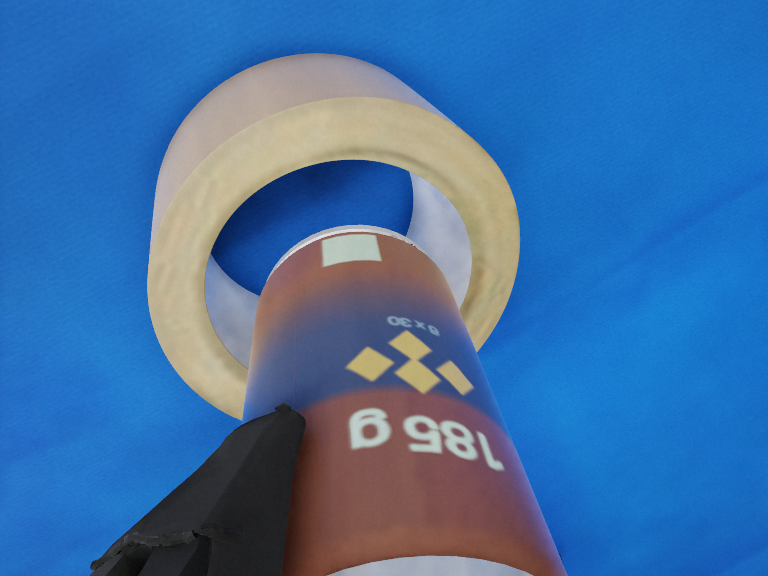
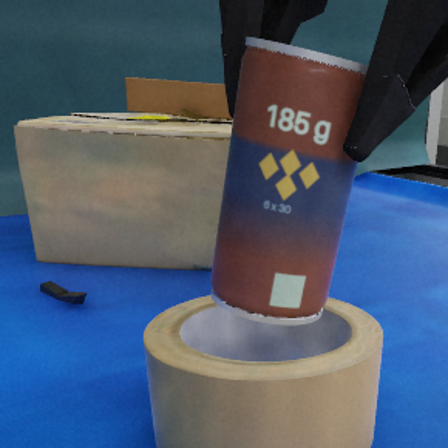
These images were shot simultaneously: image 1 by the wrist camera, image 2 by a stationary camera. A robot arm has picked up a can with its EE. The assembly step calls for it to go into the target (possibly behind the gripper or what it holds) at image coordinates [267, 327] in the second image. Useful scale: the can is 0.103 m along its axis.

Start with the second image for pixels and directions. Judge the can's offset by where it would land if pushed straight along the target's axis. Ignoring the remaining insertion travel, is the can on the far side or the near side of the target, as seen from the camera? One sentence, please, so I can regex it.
It is on the far side.

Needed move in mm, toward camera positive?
1 mm

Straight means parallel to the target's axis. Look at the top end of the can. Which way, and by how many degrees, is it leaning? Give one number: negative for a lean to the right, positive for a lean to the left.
-10°

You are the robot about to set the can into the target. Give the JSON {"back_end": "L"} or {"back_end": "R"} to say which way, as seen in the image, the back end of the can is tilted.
{"back_end": "R"}
